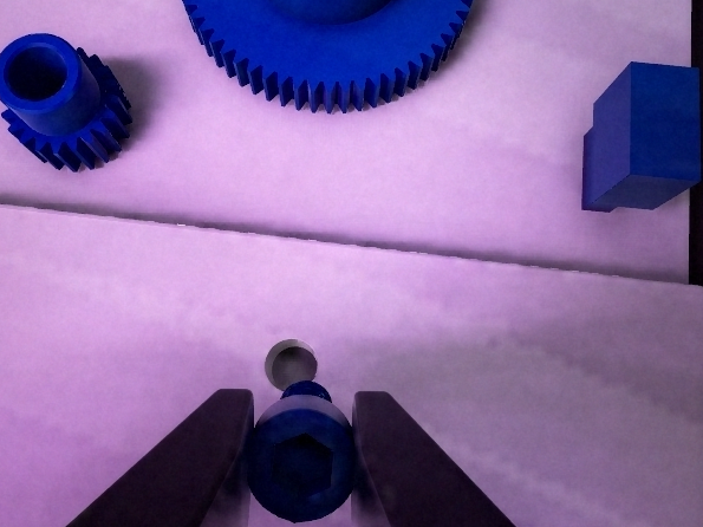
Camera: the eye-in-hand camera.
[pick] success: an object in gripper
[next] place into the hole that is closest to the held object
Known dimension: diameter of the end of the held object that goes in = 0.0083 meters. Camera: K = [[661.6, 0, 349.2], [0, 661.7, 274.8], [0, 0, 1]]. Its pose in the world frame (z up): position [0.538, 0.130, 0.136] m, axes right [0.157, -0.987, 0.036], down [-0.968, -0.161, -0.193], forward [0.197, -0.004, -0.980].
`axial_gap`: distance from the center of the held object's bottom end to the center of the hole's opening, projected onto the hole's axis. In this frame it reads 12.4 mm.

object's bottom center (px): x=305, y=406
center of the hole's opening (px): x=291, y=365
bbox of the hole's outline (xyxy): [265, 339, 317, 391]
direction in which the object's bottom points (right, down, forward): [-0.04, -0.03, 1.00]
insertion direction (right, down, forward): [-0.04, 0.19, 0.98]
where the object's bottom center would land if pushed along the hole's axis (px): x=307, y=406
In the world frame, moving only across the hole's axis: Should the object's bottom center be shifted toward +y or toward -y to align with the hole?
+y
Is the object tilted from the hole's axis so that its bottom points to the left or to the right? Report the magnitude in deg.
0°
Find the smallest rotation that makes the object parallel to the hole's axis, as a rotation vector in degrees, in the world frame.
[-3, 13, 0]
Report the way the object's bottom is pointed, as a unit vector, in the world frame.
[0.22, 0.04, -0.97]
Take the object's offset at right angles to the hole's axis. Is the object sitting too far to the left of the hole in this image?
No
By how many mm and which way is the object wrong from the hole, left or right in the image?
3 mm right
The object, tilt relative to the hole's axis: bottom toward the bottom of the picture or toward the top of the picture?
up
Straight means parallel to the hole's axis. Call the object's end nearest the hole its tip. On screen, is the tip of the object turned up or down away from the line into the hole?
up
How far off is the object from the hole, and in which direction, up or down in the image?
7 mm down
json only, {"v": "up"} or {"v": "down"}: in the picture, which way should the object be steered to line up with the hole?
{"v": "up"}
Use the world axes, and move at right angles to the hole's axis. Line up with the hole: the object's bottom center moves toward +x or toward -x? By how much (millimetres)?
6 mm +x
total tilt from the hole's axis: 13°
